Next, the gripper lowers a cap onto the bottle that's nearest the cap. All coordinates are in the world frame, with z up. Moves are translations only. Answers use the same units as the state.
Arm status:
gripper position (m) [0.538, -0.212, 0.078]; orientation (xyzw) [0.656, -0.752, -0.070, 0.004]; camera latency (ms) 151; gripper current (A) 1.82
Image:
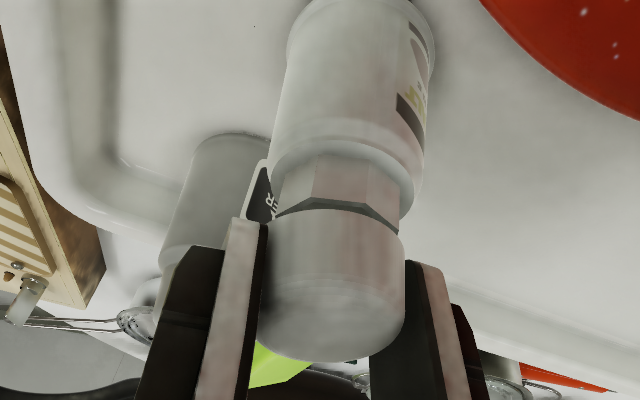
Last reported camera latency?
151 ms

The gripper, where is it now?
[0.538, -0.212, 0.078]

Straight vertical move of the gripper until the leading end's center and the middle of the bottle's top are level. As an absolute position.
[0.538, -0.212, 0.073]
